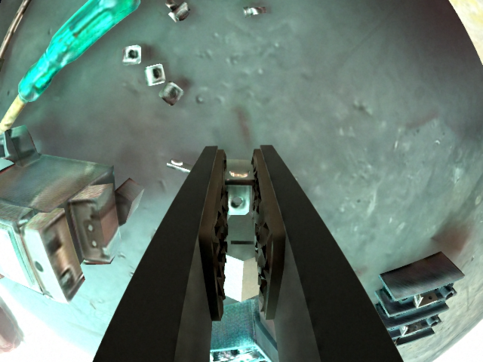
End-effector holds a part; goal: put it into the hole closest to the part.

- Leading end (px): [237, 213]
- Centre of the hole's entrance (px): [242, 242]
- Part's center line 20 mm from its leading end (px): [238, 166]
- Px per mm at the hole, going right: 2.4
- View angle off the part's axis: 54°
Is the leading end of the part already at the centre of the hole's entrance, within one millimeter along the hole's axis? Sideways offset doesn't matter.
No
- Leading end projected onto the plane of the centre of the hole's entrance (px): [235, 242]
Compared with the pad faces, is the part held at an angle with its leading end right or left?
Left
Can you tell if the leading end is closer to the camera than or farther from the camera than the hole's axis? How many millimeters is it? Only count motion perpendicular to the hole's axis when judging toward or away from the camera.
Closer, 0.4 mm
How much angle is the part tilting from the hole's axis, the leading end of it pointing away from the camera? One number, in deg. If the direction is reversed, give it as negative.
8
